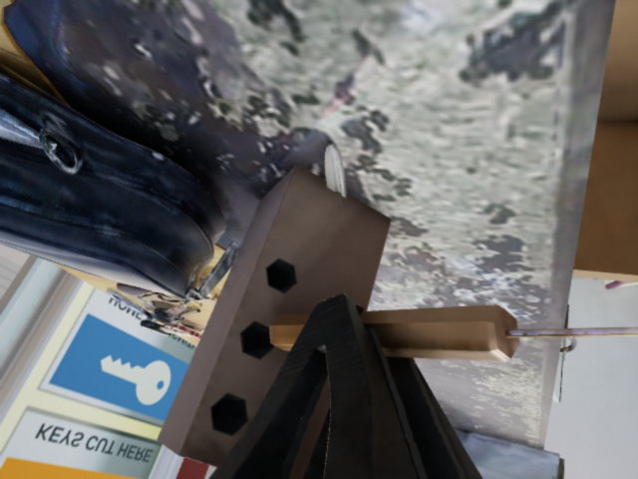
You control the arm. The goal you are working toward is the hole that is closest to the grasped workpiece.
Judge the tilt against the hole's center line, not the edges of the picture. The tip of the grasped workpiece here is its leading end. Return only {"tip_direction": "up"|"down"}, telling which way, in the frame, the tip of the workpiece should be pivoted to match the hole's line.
{"tip_direction": "down"}
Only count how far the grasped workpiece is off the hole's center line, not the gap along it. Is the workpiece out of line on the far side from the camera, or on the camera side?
On the far side from the camera, 4.9 mm.
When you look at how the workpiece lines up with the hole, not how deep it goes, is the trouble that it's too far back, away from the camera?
Yes
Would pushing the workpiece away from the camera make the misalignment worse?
Yes
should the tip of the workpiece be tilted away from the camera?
yes
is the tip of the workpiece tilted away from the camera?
no
